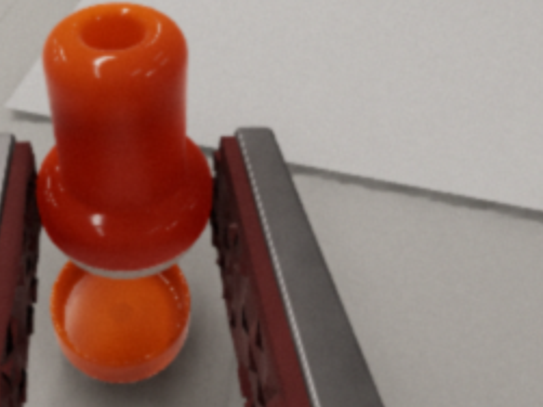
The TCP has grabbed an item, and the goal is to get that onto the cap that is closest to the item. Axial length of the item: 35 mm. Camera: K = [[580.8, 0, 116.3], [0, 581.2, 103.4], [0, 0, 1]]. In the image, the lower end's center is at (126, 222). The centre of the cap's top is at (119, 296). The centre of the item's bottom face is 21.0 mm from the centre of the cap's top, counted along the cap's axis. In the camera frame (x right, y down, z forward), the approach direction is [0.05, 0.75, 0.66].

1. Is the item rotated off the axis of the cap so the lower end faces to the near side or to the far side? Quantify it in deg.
near side, 2°

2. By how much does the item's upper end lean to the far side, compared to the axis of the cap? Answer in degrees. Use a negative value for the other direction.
+2

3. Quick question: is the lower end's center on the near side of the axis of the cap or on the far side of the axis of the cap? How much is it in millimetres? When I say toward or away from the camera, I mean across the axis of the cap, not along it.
far side, 0.2 mm

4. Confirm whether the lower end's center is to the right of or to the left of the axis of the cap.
right

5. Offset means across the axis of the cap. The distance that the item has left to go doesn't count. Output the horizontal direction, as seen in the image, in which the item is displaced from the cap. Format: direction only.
right
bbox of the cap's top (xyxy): [49, 237, 190, 365]
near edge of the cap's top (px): (123, 366)
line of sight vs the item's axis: 39°
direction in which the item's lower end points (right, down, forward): [0.06, 0.77, 0.63]
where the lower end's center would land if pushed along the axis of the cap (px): (130, 294)
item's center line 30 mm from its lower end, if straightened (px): (118, 71)
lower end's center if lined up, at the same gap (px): (114, 224)
